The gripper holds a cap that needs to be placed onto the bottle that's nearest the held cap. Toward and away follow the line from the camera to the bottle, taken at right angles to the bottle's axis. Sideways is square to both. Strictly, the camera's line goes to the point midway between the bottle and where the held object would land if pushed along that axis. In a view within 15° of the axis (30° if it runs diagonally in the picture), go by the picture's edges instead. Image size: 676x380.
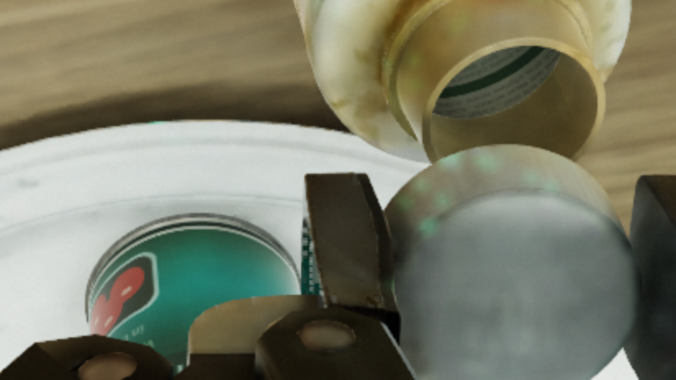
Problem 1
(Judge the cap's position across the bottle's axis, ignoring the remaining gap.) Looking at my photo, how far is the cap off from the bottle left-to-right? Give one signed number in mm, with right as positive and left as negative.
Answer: -8.4 mm

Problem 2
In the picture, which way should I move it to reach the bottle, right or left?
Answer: right

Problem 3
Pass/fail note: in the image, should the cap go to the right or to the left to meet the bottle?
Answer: To the right

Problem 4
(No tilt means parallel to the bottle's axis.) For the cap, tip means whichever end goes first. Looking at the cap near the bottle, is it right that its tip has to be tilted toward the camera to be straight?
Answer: Yes

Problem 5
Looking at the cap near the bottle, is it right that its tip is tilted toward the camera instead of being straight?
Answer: No

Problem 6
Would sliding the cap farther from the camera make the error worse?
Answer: Yes

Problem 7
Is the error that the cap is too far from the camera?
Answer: Yes

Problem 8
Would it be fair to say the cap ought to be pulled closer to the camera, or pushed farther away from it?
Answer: pulled
